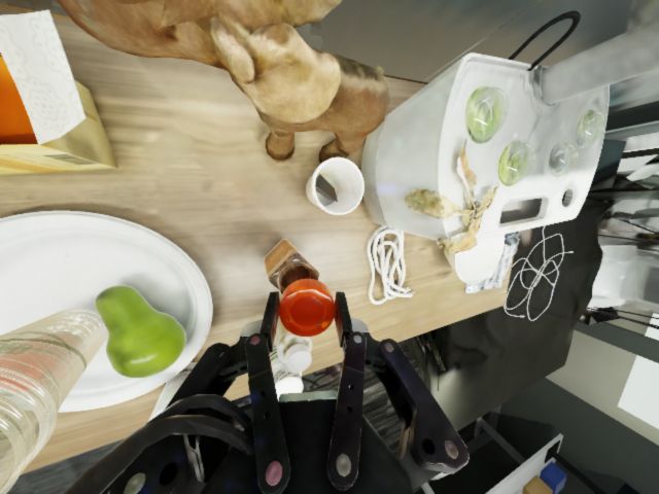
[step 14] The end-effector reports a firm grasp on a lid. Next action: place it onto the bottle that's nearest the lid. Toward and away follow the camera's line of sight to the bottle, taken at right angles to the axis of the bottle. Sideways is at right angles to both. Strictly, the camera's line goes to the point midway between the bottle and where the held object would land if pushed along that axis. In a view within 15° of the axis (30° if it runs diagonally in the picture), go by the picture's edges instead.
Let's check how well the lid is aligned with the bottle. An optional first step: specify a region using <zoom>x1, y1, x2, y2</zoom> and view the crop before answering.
<zoom>270, 230, 380, 340</zoom>
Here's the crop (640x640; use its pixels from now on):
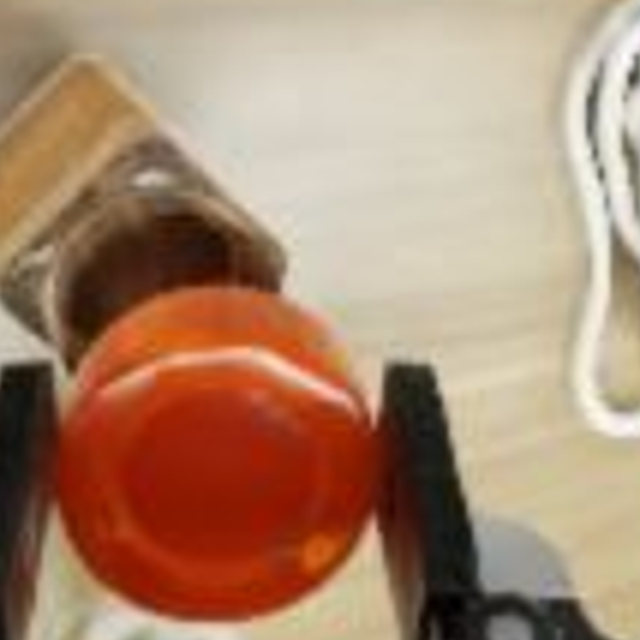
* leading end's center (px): (218, 428)
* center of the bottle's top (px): (174, 322)
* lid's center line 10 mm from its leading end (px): (220, 463)
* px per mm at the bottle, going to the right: 6.3
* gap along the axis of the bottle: 23.5 mm
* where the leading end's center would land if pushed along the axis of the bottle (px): (182, 361)
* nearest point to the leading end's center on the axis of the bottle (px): (209, 385)

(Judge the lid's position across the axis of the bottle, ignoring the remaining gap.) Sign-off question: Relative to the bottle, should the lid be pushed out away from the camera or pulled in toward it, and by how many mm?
In toward the camera, 6.9 mm

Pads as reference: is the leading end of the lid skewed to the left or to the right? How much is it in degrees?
0°

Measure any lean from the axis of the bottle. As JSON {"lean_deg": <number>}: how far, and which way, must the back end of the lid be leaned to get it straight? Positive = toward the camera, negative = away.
{"lean_deg": -6}

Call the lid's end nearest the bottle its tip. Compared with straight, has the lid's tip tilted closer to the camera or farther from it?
Farther from the camera.
